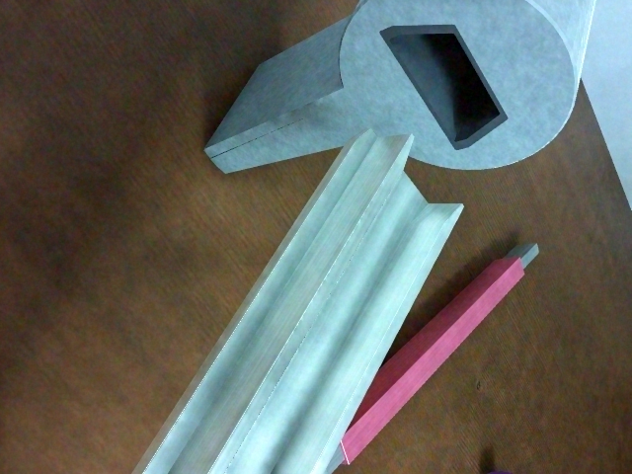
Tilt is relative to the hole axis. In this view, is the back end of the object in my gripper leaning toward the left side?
Yes
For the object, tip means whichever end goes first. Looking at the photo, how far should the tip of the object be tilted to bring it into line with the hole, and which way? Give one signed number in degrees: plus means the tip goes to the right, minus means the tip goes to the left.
-8°
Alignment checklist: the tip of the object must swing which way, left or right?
left
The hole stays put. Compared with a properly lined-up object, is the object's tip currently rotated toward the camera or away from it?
The tip is rotated 10° toward the camera.
